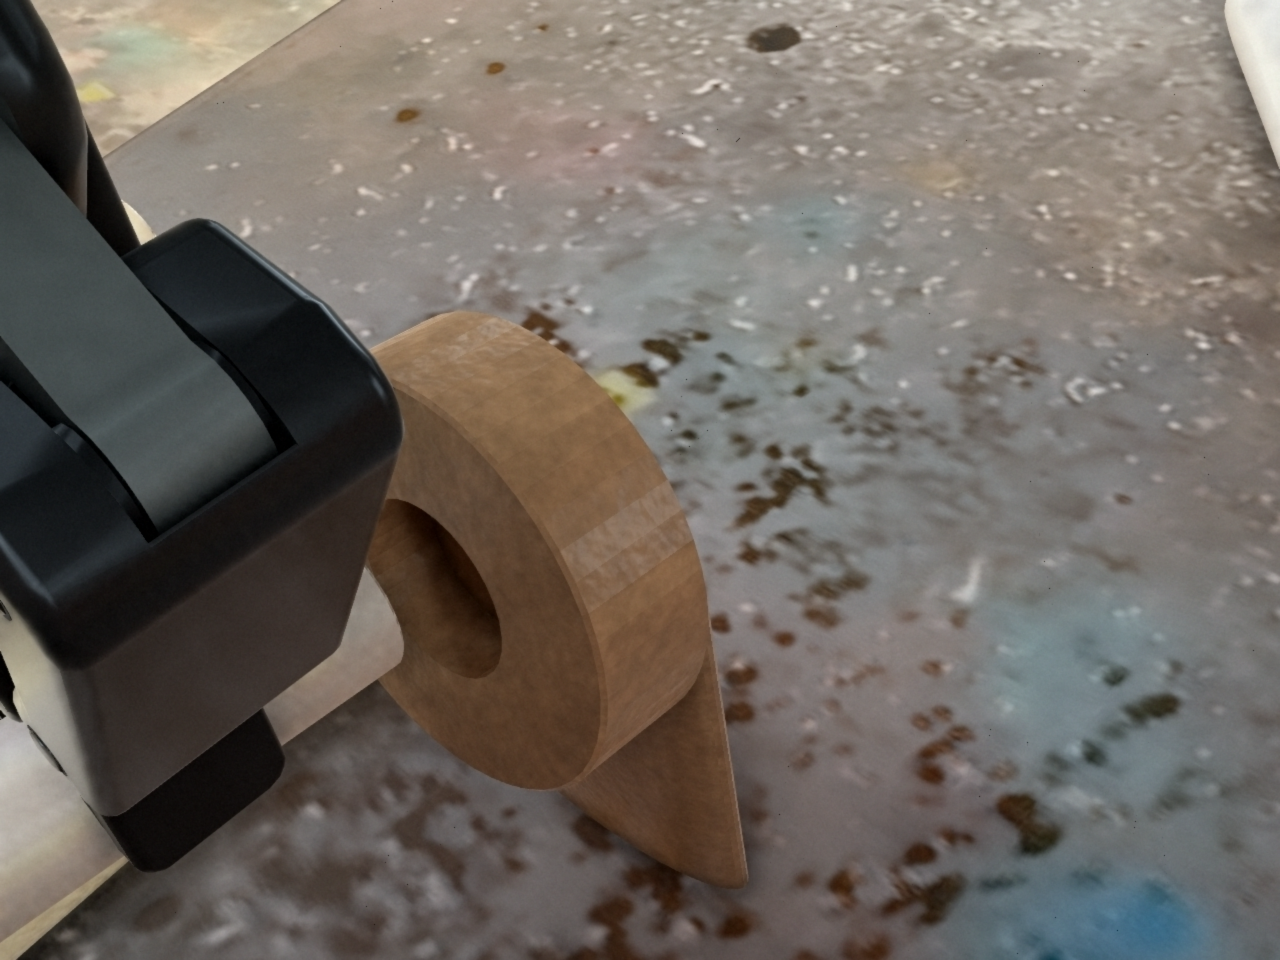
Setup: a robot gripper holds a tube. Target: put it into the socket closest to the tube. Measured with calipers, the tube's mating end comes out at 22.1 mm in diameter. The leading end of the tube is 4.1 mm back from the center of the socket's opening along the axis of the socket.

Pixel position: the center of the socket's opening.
(431, 590)
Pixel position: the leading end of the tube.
(354, 596)
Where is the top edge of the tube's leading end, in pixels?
(309, 528)
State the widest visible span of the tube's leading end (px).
161 px
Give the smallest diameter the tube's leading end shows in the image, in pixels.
54 px
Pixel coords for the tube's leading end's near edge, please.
(378, 580)
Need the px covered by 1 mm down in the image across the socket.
7.6
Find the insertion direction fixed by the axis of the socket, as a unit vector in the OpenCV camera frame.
[0.68, -0.45, 0.58]
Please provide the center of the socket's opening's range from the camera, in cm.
20.4 cm
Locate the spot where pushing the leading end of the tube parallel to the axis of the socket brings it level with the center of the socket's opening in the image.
(378, 581)
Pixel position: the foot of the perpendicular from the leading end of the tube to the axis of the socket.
(407, 605)
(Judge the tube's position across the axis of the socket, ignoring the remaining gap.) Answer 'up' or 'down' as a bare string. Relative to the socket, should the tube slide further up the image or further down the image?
down
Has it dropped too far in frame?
No
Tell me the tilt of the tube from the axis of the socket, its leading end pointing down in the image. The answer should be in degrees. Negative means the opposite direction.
-1
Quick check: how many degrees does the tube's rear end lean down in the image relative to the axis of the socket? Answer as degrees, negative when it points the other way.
+1
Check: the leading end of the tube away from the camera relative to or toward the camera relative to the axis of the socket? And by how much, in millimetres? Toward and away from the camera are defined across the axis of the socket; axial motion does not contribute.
Away, 12.1 mm
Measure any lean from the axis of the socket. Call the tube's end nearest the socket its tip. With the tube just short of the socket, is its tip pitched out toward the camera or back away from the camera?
Out toward the camera
